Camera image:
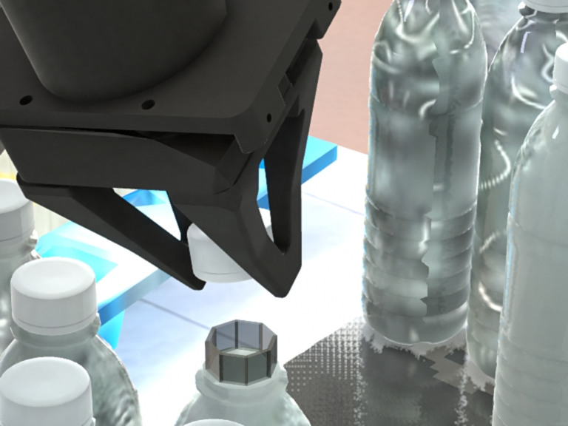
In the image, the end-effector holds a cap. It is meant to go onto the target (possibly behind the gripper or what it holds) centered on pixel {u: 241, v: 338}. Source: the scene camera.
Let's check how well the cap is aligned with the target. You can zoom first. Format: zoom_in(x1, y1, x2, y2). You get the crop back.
zoom_in(150, 220, 350, 420)
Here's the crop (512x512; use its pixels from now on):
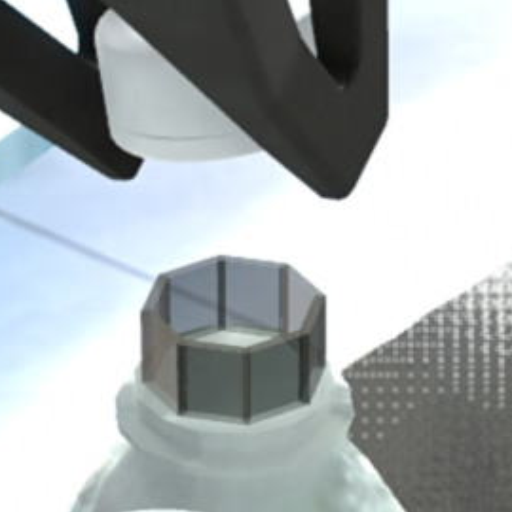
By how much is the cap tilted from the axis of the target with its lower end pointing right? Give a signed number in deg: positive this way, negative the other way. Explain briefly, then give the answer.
Lower end at x=227, y=116
10 mm back along its center line: x=213, y=40
If it were straight, that would be at x=227, y=45
The difference has a component of 13.7 px left
At about 8.33 px/mm, that's 13.7 / 8.33 = 1.6 mm
Its rear end leans asin(1.6 / 10) = 9° that way, so its lower end points right
Answer: +9
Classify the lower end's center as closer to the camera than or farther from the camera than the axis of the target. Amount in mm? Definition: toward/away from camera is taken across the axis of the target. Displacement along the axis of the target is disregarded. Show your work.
Lower end at x=227, y=116, target at x=233, y=303
Gap along the axis ≈ 27.7 mm
Pushed straight on, it lands at x=227, y=309
Its miss has a component of 6.3 px closer to the camera
Scale that way ≈ 4.35 px/mm
Offset = 6.3 / 4.35 = 1.4 mm
Answer: closer, 1.4 mm
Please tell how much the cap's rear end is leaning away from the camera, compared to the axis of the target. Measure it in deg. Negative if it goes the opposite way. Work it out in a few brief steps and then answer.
If it were straight, the cap would be seen about 60° from end-on
It's seen about 69° from end-on
Its rear end leans 69 - 60 = 9° farther from the camera, so its lower end points closer to the camera
Answer: +9
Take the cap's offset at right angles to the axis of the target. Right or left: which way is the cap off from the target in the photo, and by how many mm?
Left, 0.8 mm
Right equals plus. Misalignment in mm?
-0.8 mm
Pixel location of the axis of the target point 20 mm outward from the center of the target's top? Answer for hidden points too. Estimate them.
x=234, y=165
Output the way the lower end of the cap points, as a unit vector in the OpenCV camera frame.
[0.16, 0.93, 0.34]
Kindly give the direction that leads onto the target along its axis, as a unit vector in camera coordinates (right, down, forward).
[-0.01, 0.88, 0.48]
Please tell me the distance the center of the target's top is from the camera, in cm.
62.1 cm
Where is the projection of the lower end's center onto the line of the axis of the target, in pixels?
x=234, y=110
